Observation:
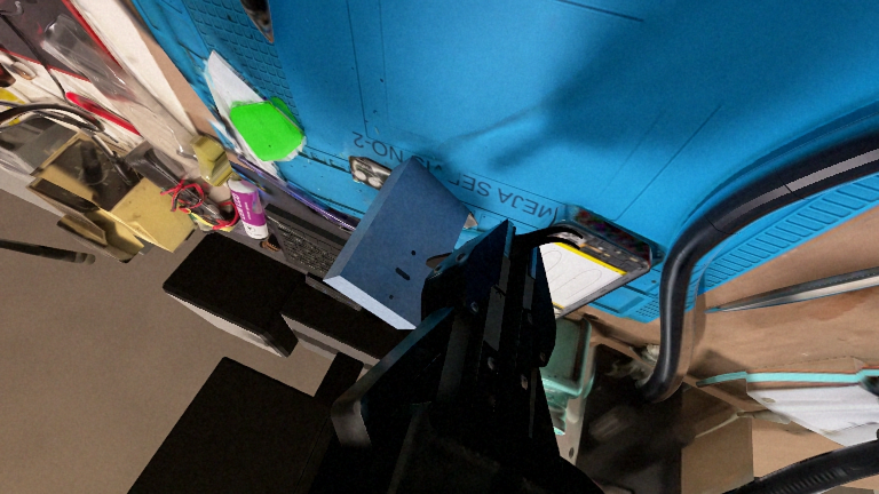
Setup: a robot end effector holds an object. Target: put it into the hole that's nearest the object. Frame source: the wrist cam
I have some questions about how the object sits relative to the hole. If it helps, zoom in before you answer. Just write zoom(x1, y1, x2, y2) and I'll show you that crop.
zoom(350, 220, 470, 340)
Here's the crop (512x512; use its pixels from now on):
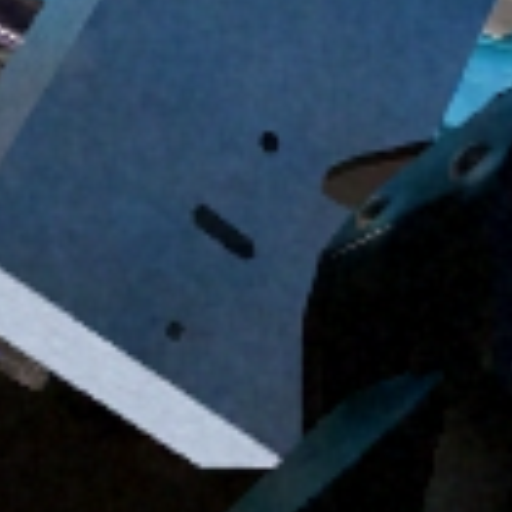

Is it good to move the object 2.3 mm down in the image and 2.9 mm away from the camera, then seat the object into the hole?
No. That move goes the wrong way. Tilt the object's tail end 5 deg away from the camera, pivoting on its leading end. Move the object 2.3 mm down in the image and 2.9 mm towards the camera. Then push it straight in.

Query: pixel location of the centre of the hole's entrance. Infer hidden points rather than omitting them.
(223, 233)

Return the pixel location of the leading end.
(334, 193)

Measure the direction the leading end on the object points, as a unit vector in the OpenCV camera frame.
[-0.56, 0.17, 0.81]

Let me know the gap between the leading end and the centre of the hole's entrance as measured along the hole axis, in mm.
26.8 mm

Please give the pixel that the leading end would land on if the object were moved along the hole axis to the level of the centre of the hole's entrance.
(235, 215)
